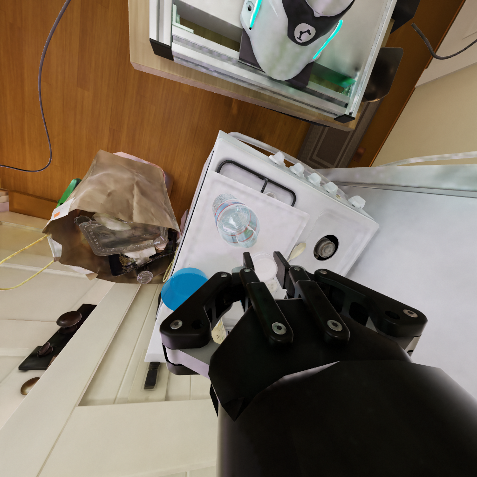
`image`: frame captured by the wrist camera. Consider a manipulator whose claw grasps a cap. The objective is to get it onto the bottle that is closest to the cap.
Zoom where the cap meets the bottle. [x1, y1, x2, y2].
[200, 220, 300, 320]
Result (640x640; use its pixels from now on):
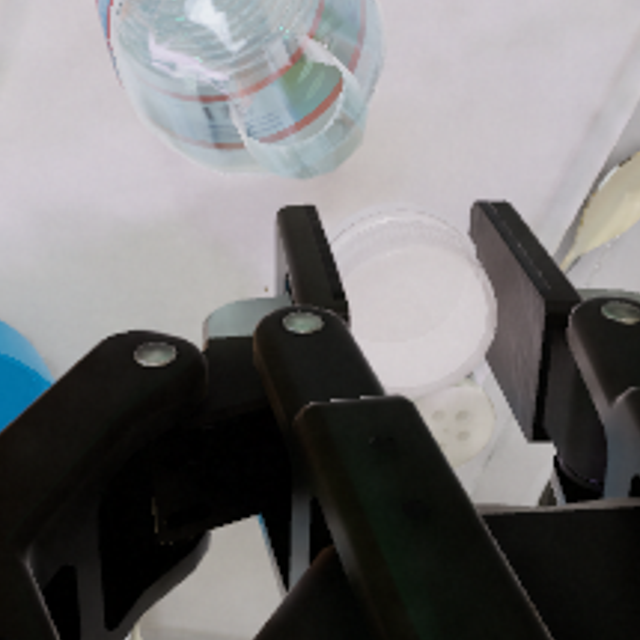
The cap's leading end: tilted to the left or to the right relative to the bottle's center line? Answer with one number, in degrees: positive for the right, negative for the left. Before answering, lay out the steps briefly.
Leading end at [393, 279]
10 mm back along its center line: [405, 309]
If it were straight, that would be at [415, 312]
The difference has a component of 10.3 px to the left
At about 6.11 px/mm, that's 10.3 / 6.11 = 1.7 mm
Its tail end leans asin(1.7 / 10) = 10° that way, so its leading end points to the right
Answer: +10
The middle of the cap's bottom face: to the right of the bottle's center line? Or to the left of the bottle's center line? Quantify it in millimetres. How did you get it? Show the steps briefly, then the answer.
Leading end at [393, 279], bottle at [307, 122]
Gap along the axis ≈ 35.5 mm
Pushed straight on, it lands at [331, 186]
Its miss has a component of 26.1 px to the right
Scale that way ≈ 5.01 px/mm
Offset = 26.1 / 5.01 = 5.2 mm
Answer: 5.2 mm right
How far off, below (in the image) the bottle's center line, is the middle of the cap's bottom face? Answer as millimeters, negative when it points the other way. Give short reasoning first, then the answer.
Leading end at [393, 279], bottle at [307, 122]
Gap along the axis ≈ 35.5 mm
Pushed straight on, it lands at [331, 186]
Its miss has a component of 66.6 px toward the bottom of the picture
Scale that way ≈ 4.72 px/mm
Offset = 66.6 / 4.72 = 14.1 mm
Answer: +14.1
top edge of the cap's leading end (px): [397, 199]
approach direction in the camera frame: [-0.22, -0.37, 0.90]
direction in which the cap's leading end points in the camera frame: [-0.05, -0.32, 0.95]
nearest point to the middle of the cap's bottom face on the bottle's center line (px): [367, 206]
